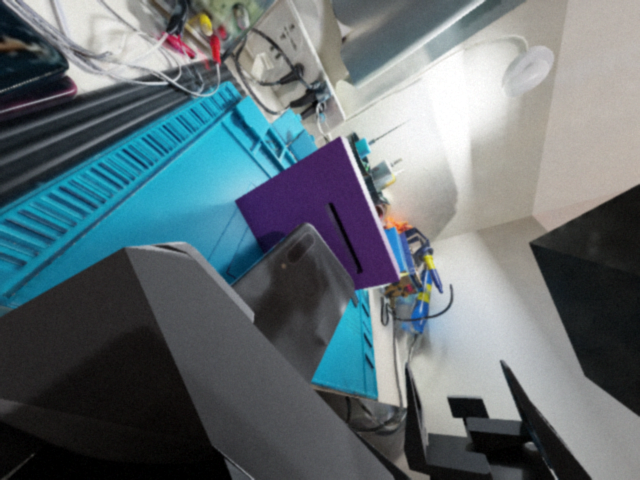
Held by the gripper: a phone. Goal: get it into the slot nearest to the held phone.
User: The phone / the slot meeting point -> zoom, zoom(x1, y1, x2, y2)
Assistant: zoom(190, 120, 430, 360)
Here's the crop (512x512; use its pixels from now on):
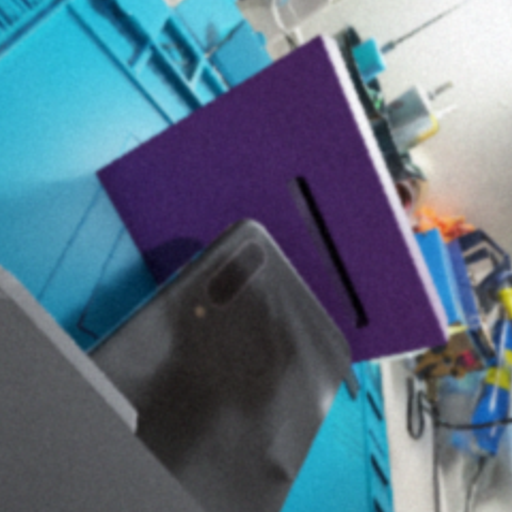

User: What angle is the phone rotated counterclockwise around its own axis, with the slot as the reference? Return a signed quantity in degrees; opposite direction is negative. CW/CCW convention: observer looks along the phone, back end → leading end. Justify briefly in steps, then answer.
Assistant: Across its leading end, its midline runs from (253, 221) to (345, 346)
Matched to the slot, that would run from (261, 217) to (336, 347)
So it's rolled about 8° counterclockwise
Answer: 8

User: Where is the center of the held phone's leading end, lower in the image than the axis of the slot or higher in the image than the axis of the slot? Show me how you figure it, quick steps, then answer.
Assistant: Leading end at (301, 286), slot at (329, 255)
Gap along the axis ≈ 23.6 mm
Pushed straight in, it lands at (315, 264)
Its miss has a component of 11.0 px toward the bottom of the picture
Scale that way ≈ 2.04 px/mm
Offset = 11.0 / 2.04 = 5.4 mm
Answer: lower

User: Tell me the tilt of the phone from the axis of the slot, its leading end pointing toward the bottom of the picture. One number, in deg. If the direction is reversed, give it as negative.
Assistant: -13

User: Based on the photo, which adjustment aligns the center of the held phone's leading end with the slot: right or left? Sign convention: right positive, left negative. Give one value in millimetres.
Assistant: 6.0

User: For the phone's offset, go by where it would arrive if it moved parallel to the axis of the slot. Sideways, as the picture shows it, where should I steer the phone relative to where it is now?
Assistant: Further right

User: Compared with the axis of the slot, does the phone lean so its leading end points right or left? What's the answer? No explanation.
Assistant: right

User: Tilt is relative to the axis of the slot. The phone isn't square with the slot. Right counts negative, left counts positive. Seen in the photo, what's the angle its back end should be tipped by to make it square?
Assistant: -9°
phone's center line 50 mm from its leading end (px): (235, 376)
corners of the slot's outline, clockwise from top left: (285, 181), (302, 173), (371, 325), (353, 329)
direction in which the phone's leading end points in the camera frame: [0.47, -0.54, 0.70]
